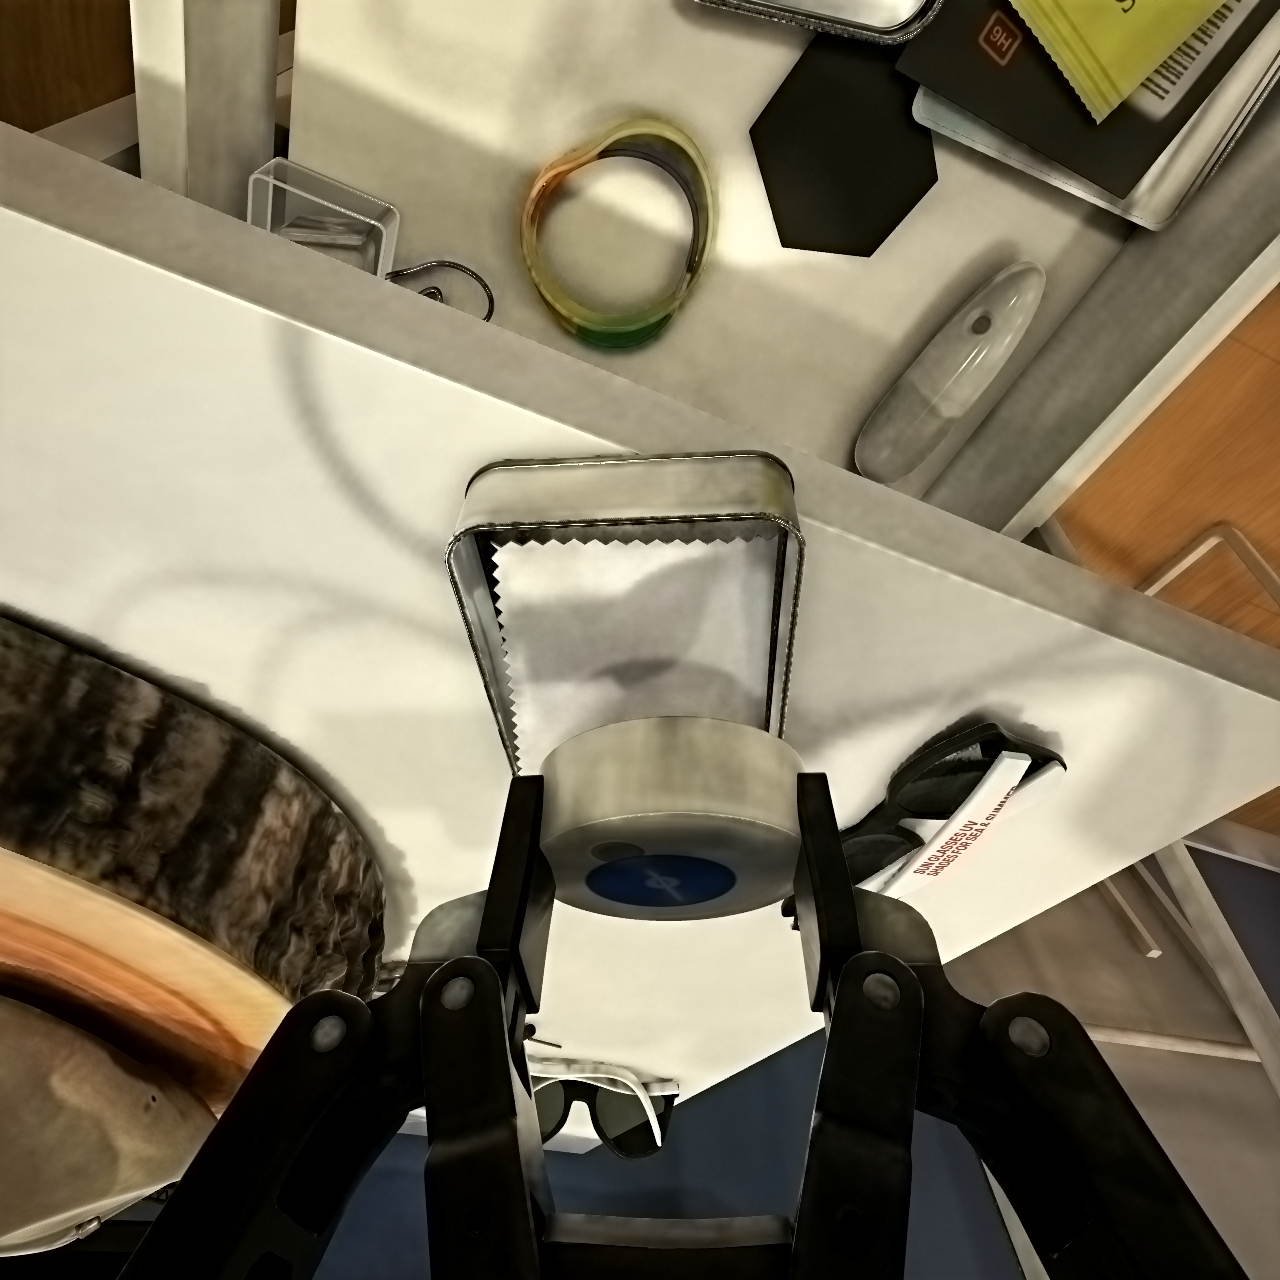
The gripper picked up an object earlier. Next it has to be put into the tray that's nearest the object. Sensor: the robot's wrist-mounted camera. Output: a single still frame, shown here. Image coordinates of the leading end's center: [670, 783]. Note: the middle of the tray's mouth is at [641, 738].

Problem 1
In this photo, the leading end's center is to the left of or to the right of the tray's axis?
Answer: right
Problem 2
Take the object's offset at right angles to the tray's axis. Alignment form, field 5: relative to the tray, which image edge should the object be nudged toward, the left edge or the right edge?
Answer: Left edge
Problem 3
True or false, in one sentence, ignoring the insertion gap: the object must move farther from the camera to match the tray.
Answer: True, it must move farther from the camera.
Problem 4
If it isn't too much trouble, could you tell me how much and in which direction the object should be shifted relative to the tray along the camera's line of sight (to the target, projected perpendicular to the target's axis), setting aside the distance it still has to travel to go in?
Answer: 34.8 mm away from the camera
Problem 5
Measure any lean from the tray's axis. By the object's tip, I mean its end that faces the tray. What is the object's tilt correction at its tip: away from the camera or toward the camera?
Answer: The tip needs 6° away from the camera.
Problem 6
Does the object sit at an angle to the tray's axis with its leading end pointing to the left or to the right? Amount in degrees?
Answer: 1° left
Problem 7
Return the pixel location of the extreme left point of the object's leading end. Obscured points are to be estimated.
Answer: [538, 783]
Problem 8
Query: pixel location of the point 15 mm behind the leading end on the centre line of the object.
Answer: [672, 851]
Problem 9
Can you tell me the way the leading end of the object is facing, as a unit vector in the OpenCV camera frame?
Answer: [0.00, -0.79, 0.62]
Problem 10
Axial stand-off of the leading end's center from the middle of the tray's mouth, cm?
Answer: 3.77 cm
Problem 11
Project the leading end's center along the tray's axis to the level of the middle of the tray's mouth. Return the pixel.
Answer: [670, 654]
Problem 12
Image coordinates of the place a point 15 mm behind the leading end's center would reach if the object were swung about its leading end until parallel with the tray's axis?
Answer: [671, 848]
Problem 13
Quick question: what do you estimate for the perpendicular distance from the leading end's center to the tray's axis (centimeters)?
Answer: 3.56
